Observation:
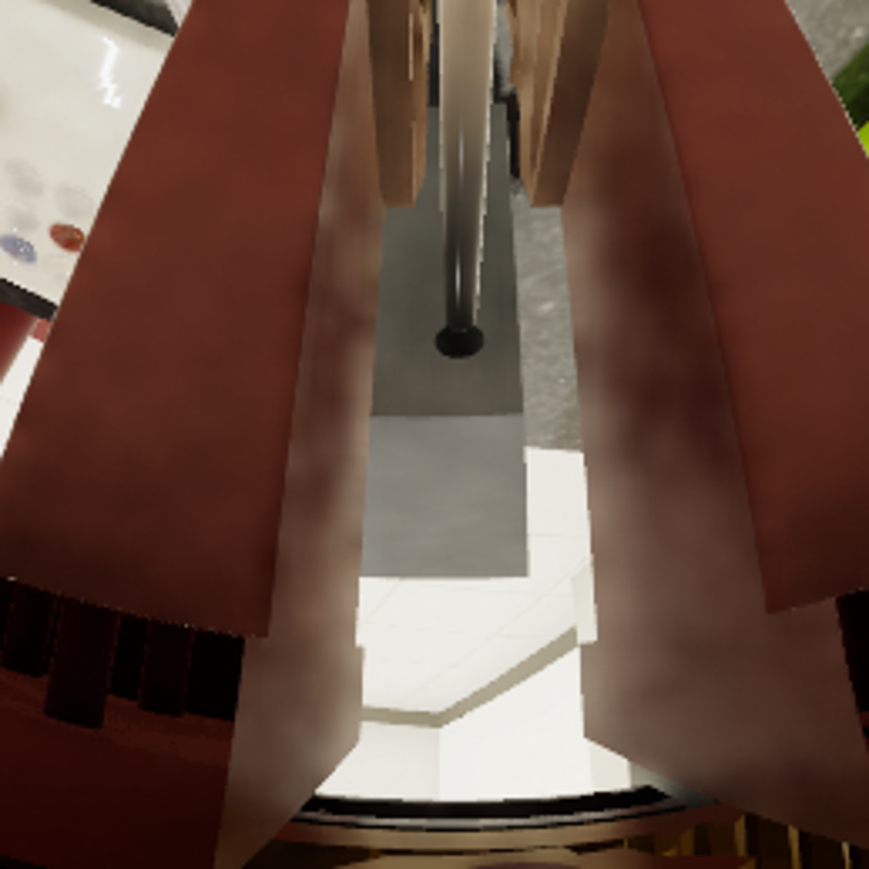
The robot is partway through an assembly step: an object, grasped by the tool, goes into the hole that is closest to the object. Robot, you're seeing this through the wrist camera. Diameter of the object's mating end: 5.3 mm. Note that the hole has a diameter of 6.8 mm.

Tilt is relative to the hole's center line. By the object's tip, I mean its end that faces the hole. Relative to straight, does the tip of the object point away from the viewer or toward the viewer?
away
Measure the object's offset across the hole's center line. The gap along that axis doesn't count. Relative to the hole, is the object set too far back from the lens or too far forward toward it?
Too far forward toward the lens, 1.4 mm.
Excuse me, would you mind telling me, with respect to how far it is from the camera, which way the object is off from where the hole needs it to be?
Too near the camera
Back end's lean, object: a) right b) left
a
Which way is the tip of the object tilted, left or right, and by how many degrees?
Left, 5 degrees
